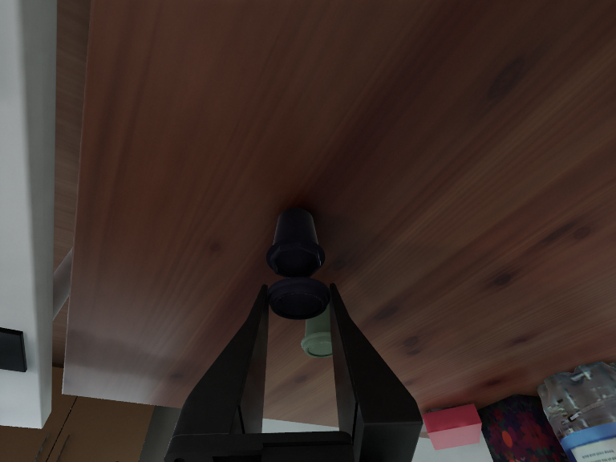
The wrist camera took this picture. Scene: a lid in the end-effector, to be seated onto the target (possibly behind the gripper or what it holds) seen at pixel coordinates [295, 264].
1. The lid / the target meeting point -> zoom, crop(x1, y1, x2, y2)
crop(250, 230, 350, 330)
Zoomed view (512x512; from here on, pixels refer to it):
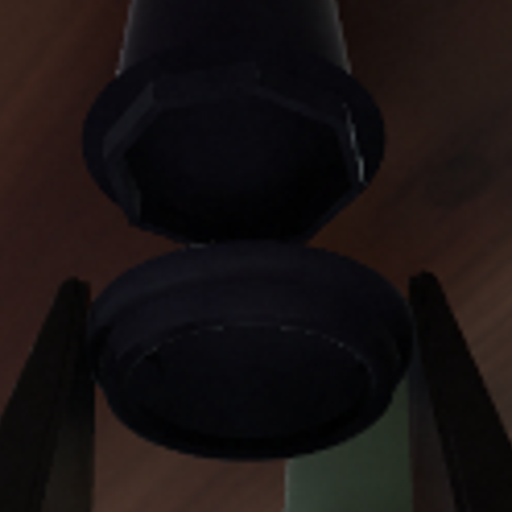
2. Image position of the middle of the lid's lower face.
(250, 334)
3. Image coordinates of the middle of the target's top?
(233, 175)
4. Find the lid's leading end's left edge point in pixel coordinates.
(83, 336)
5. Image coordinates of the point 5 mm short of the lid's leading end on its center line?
(250, 375)
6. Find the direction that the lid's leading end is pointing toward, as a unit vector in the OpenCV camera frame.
[-0.02, -0.73, 0.69]
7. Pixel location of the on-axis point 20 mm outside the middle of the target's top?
(234, 320)
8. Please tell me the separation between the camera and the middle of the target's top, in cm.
18.1 cm
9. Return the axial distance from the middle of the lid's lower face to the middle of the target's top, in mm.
18.3
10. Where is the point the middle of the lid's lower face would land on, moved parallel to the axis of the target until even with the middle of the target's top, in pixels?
(248, 203)
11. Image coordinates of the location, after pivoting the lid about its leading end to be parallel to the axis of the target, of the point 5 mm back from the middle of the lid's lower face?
(250, 374)
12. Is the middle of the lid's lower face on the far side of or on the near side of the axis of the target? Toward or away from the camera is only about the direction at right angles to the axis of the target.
far side
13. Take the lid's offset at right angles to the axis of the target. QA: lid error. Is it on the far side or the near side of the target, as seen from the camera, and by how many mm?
Far side, 5.1 mm
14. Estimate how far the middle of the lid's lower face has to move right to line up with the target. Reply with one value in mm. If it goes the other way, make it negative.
-1.7
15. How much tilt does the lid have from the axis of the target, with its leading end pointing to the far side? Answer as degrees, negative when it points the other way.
-3
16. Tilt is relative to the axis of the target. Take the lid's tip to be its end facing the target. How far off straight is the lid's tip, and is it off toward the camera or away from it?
3°, toward the camera
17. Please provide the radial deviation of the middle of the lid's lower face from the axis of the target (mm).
5.4
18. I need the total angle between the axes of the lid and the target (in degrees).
3
